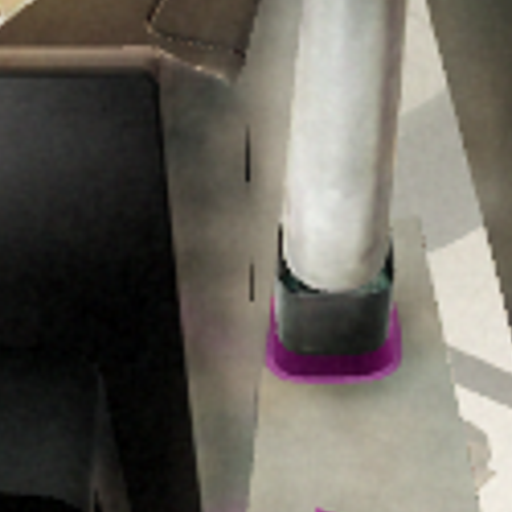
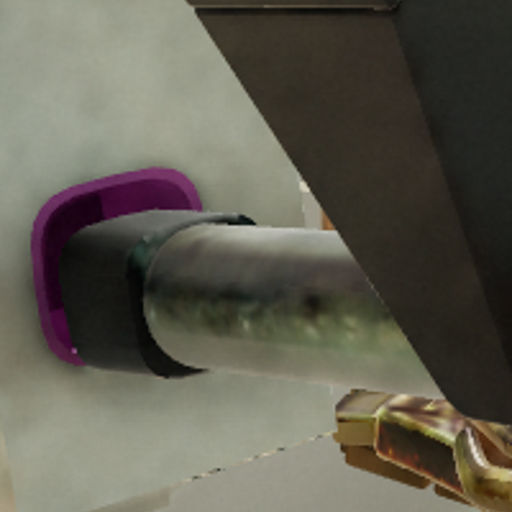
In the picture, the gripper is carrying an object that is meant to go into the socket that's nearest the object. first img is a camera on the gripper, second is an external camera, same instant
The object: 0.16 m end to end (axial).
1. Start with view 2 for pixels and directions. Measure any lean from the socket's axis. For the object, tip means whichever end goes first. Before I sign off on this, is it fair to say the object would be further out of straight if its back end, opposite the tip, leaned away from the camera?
No

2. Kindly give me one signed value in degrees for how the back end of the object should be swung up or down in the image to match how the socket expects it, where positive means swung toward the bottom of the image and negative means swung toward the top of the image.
+6°

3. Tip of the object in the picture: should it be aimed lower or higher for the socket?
higher

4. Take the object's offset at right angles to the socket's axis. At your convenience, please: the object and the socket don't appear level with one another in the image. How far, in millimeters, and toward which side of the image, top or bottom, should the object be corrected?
Toward the top, 2 mm

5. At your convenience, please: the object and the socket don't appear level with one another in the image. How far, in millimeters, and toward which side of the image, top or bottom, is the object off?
Toward the bottom, 2 mm

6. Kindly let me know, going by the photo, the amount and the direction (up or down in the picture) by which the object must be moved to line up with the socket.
Up, 2 mm

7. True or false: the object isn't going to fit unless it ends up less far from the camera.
True
